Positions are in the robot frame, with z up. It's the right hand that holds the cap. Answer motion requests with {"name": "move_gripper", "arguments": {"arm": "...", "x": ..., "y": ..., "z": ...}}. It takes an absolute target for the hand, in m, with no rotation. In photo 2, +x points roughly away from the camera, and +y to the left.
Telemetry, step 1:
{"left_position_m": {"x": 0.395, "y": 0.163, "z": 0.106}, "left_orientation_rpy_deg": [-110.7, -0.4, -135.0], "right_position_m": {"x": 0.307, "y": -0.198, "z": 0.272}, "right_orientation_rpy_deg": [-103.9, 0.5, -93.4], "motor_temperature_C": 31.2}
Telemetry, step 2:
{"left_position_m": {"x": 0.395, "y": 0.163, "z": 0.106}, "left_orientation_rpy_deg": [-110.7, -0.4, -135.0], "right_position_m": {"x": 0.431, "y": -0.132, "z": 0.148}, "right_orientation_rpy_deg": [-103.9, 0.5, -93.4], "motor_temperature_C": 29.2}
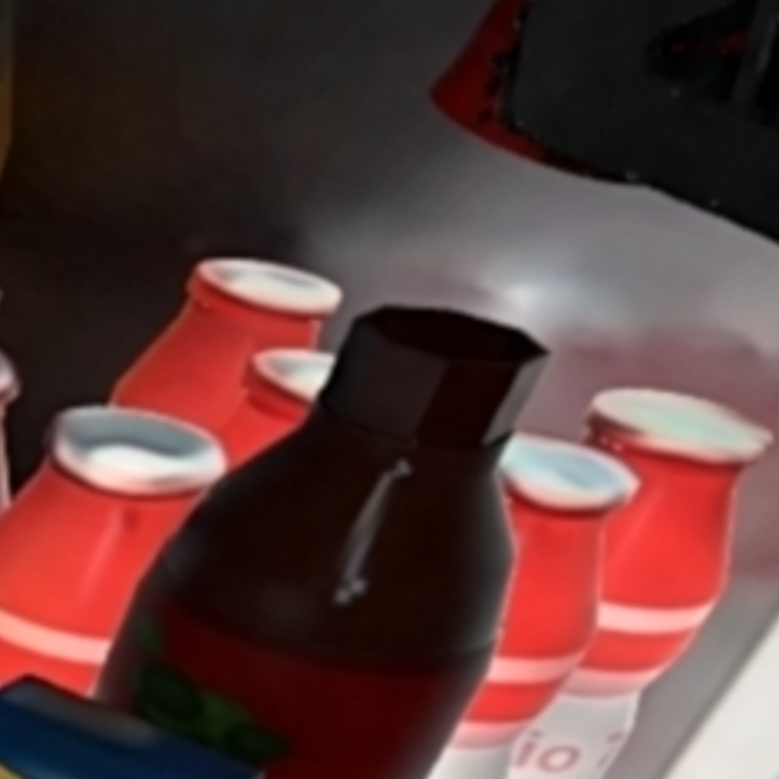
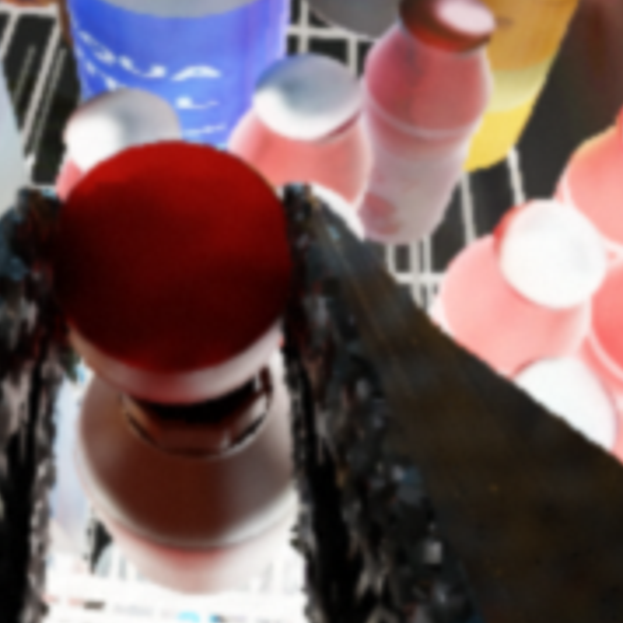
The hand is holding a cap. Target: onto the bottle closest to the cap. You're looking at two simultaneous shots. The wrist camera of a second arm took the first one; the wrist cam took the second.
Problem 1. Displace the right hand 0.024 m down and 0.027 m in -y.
{"name": "move_gripper", "arguments": {"arm": "right", "x": 0.431, "y": -0.159, "z": 0.124}}

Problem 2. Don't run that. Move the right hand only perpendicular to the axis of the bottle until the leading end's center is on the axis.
{"name": "move_gripper", "arguments": {"arm": "right", "x": 0.431, "y": -0.134, "z": 0.148}}

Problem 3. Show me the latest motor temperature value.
29.2 C
